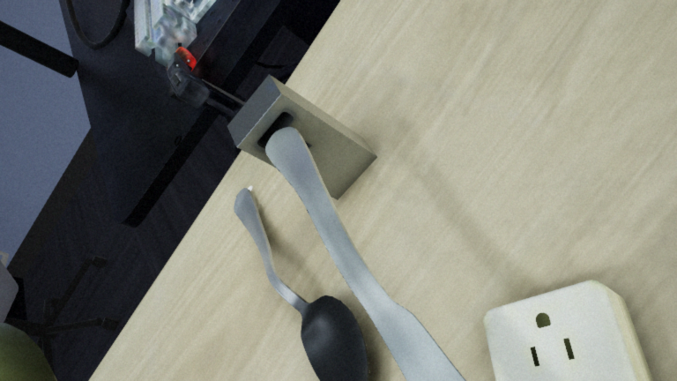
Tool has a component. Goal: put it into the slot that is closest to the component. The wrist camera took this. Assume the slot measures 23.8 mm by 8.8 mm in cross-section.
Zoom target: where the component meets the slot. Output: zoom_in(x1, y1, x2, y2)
zoom_in(220, 70, 370, 220)
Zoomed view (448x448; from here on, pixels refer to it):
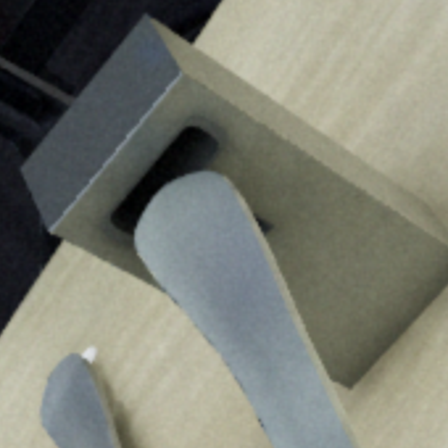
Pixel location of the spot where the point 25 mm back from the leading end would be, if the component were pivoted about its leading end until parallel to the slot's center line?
(215, 272)
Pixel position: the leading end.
(169, 190)
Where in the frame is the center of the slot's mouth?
(165, 182)
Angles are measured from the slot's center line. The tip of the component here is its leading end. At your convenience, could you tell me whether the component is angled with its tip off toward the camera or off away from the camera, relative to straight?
Toward
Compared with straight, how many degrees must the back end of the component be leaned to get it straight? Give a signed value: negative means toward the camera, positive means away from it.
-3°
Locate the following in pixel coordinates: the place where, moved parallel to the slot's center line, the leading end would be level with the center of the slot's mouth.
(163, 180)
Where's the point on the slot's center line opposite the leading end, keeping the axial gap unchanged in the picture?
(170, 192)
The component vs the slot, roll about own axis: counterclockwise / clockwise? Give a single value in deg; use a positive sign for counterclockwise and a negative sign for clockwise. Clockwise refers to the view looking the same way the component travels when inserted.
-14
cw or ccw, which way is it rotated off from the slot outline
cw
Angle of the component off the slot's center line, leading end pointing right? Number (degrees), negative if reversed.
-1
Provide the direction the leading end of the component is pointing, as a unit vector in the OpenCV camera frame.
[-0.41, -0.63, 0.66]
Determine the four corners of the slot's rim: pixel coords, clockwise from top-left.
(189, 121), (225, 143), (141, 241), (104, 221)
